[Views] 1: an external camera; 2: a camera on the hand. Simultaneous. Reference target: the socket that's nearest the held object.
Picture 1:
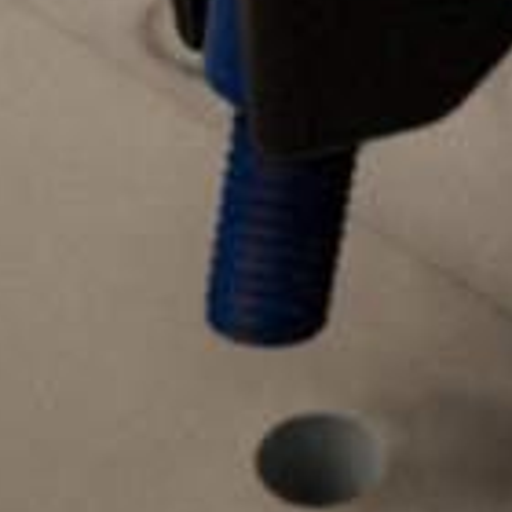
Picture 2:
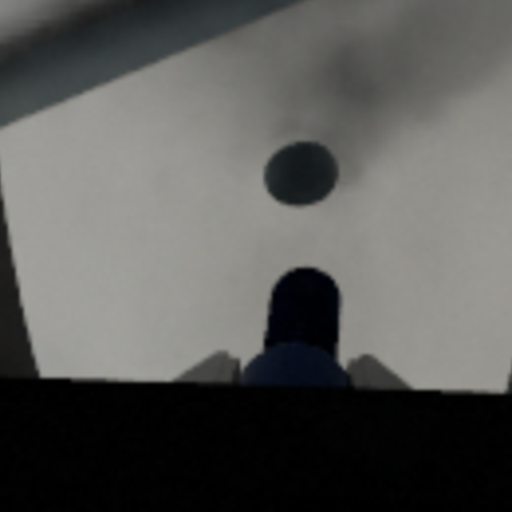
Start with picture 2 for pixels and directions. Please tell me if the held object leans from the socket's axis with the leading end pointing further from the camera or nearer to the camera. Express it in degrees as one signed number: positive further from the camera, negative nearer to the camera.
11
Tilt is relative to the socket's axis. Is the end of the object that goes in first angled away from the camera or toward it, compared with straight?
away
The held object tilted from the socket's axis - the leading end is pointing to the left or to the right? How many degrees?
Right, 8°
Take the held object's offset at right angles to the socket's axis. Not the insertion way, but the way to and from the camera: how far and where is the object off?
4.2 mm too far from the camera
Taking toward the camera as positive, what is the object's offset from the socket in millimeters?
-4.2 mm
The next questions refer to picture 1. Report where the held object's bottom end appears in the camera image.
(265, 316)
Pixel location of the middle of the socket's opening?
(321, 457)
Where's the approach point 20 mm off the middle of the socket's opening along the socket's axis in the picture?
(335, 255)
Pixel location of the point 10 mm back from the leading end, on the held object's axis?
(287, 185)
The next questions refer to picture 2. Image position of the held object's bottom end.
(306, 298)
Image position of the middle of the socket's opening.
(301, 174)
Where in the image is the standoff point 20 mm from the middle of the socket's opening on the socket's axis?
(317, 298)
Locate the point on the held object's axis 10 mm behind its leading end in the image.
(300, 355)
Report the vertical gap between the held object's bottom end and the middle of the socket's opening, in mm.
15.2 mm
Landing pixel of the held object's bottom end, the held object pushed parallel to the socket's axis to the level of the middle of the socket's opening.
(295, 205)
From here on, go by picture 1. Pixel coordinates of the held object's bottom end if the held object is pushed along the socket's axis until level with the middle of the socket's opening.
(260, 468)
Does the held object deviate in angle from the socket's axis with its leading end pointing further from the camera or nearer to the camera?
Nearer
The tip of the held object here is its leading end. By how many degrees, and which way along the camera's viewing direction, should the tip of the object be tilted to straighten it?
12° away from the camera
